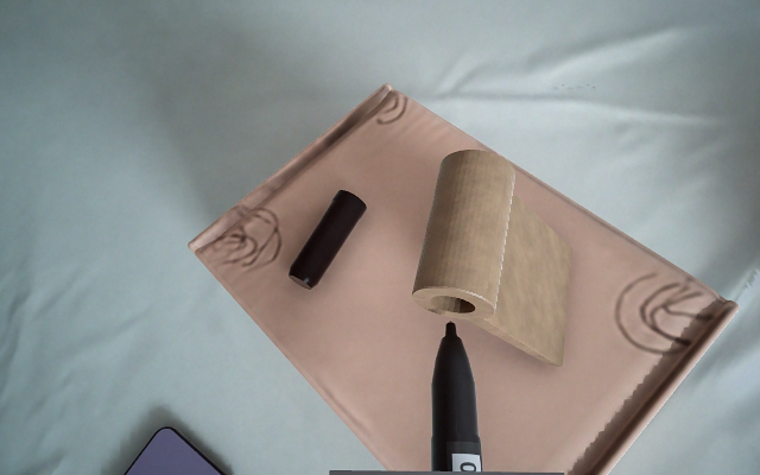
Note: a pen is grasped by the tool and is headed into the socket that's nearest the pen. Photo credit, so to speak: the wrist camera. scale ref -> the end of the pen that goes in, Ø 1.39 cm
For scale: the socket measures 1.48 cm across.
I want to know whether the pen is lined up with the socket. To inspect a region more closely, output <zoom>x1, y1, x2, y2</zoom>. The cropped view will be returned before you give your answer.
<zoom>320, 215, 580, 475</zoom>
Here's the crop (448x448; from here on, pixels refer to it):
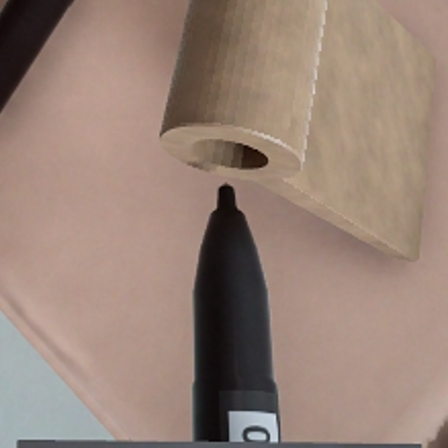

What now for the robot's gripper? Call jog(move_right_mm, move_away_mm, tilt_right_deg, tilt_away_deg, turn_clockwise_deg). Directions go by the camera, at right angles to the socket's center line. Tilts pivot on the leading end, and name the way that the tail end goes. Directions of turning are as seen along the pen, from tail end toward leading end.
jog(-0.2, -6.7, -12, 4, 0)
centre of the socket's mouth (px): (229, 154)
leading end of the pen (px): (225, 182)
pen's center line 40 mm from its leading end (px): (235, 399)
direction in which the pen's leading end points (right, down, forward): [0.03, -0.86, 0.50]
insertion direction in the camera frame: [0.23, -0.88, 0.42]
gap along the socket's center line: 3.3 mm
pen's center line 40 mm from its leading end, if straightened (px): (186, 395)
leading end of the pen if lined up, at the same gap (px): (226, 171)
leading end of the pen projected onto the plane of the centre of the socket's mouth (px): (228, 166)
